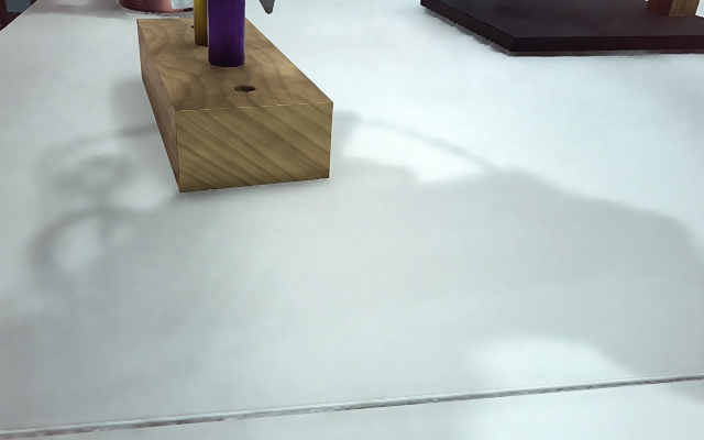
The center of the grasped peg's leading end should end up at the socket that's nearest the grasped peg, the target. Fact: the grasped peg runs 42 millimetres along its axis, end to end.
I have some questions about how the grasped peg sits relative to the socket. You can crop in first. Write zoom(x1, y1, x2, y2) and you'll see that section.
zoom(210, 0, 350, 140)
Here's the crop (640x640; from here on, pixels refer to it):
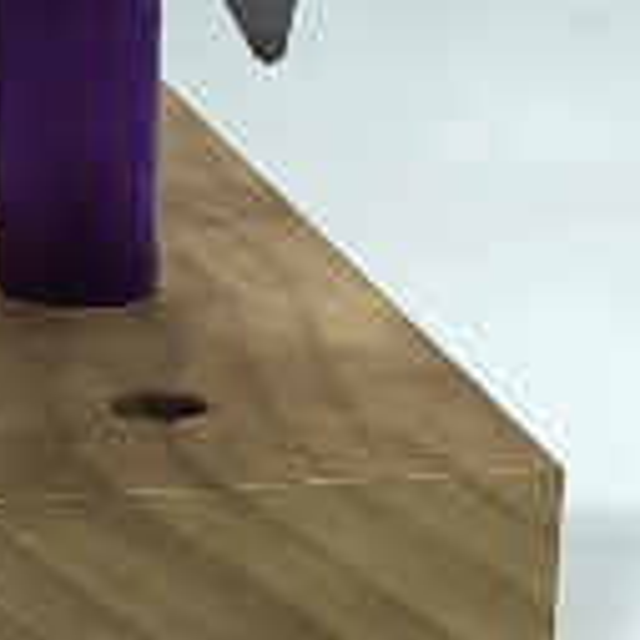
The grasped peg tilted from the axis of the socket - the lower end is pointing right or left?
Right
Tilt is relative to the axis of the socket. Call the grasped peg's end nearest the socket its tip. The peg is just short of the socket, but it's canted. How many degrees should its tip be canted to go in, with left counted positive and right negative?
+9°
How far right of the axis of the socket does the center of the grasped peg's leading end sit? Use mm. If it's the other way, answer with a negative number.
7
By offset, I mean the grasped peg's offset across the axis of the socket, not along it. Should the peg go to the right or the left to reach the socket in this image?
The left
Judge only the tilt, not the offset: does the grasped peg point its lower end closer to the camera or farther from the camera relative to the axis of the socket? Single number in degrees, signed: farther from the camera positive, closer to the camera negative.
5
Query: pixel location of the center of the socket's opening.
(157, 403)
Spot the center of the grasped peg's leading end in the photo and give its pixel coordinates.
(271, 62)
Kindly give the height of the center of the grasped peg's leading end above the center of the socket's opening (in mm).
22 mm
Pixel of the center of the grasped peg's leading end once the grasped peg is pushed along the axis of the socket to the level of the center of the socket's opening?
(269, 410)
